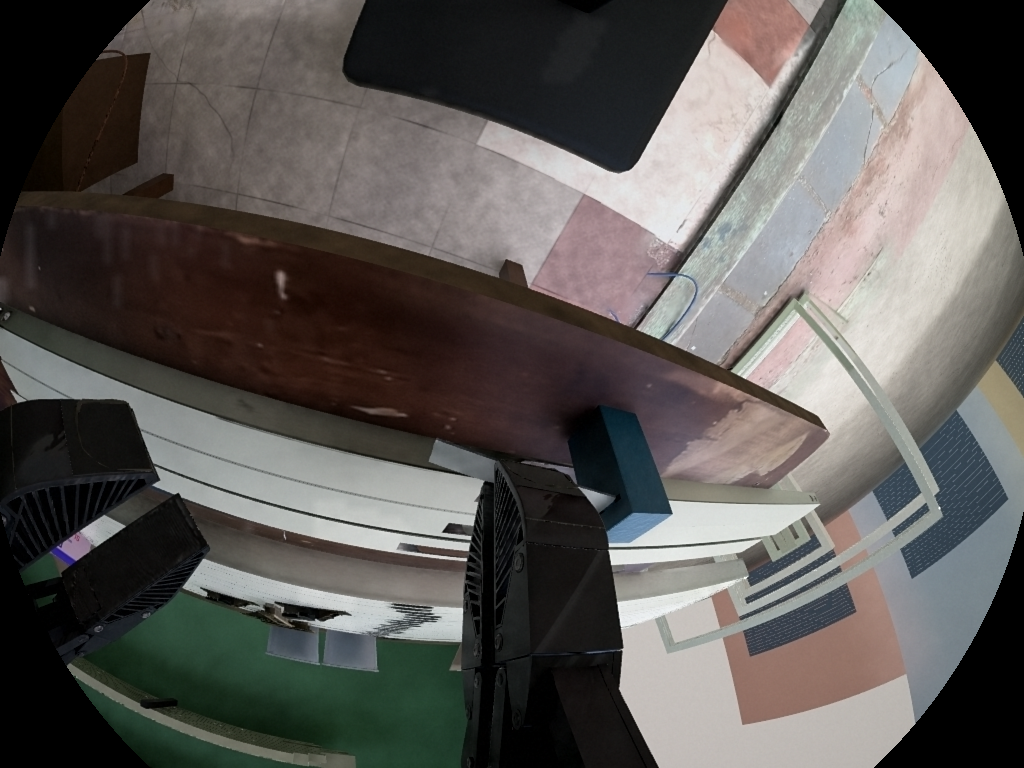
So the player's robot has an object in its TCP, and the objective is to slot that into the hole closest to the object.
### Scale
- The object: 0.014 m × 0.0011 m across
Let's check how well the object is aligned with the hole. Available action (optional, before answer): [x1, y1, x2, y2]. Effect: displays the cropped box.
[550, 470, 650, 570]
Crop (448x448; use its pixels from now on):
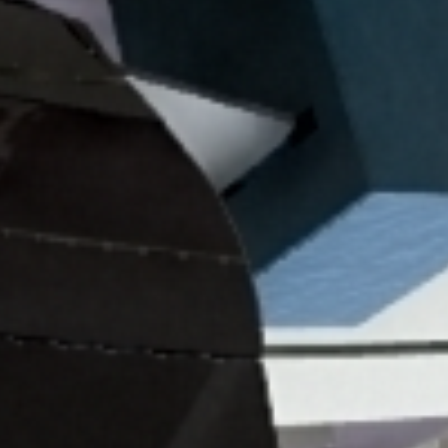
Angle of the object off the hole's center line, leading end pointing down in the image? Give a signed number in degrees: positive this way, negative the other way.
10
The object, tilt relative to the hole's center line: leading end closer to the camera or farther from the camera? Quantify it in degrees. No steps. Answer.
Closer, 9 deg
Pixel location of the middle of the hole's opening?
(266, 155)
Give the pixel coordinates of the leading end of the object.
(257, 159)
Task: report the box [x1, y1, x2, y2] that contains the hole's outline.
[217, 104, 318, 202]
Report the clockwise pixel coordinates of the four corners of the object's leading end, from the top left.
(217, 189), (298, 116), (299, 126), (217, 198)
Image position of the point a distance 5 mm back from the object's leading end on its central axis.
(212, 146)
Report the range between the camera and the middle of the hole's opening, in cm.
16.0 cm
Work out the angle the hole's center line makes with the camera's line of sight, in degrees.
51 deg
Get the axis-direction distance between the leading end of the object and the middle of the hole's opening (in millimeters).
2.4 mm
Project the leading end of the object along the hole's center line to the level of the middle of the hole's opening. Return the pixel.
(276, 160)
